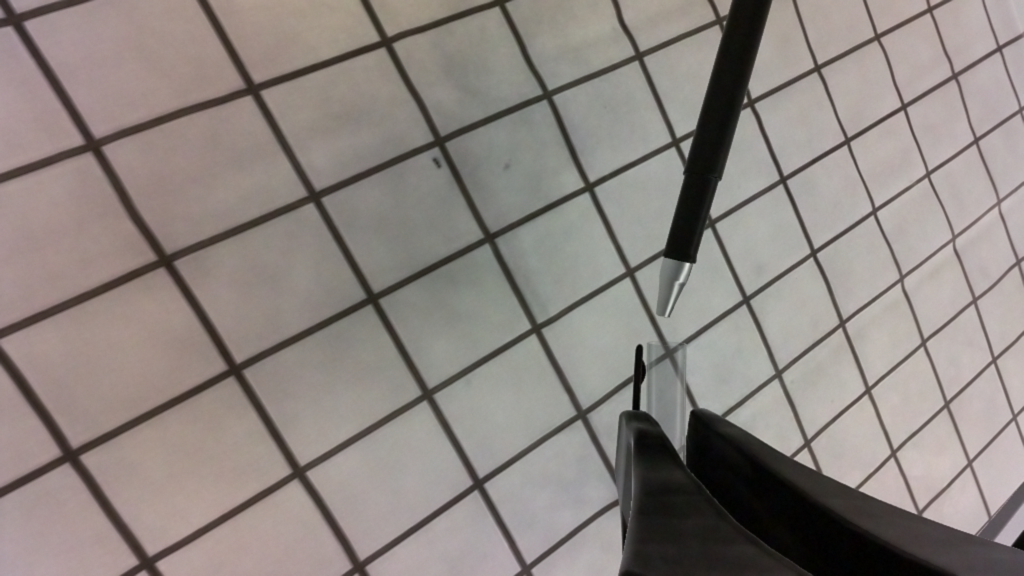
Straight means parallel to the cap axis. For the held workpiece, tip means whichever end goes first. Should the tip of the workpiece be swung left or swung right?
It should be swung right.
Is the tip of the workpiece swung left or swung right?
It's swung left.
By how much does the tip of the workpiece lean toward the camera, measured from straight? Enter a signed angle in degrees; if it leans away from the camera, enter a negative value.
-4.3°
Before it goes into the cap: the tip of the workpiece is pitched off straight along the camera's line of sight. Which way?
Away from the lens
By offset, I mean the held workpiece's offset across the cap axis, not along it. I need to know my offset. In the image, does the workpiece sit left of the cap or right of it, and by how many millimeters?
Left of it, 1 mm
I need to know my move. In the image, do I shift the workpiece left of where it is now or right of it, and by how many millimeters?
Right of it, 1 mm
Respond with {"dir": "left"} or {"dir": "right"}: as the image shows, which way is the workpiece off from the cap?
{"dir": "left"}
